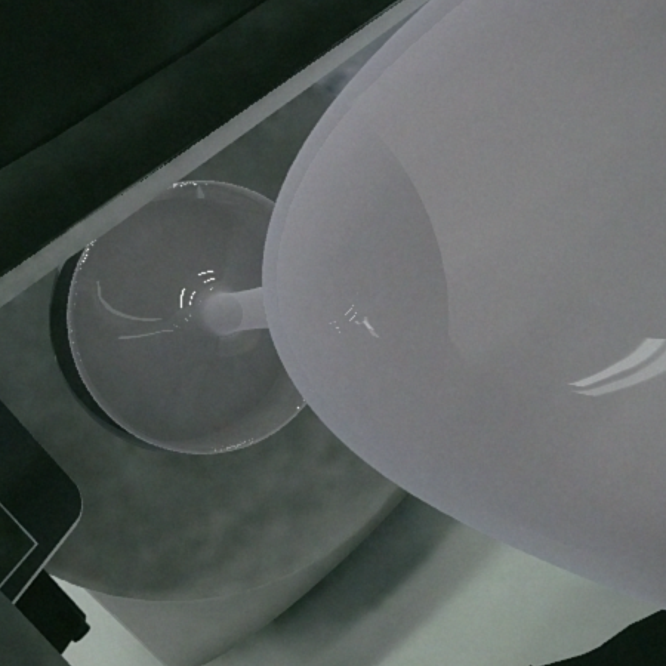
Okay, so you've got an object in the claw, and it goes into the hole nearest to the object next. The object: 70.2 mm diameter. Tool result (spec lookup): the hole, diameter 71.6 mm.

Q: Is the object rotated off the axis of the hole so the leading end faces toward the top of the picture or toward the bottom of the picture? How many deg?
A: 1° down
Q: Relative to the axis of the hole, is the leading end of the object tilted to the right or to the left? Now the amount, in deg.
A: 4° left
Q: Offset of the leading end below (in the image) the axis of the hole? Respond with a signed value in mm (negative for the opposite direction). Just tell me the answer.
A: -0.2
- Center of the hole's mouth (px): [190, 317]
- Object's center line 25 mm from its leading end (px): [229, 312]
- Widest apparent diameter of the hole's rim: 274 px
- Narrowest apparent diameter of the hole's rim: 271 px
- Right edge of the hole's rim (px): [322, 318]
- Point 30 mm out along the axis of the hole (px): [208, 314]
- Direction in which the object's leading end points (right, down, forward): [-0.32, 0.05, 0.95]
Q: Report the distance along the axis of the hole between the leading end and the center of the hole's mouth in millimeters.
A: Hard to tell when looking along the axis: roughly 0 to 24 mm. A look from the side would help.
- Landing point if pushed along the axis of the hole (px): [203, 316]
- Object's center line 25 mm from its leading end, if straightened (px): [222, 314]
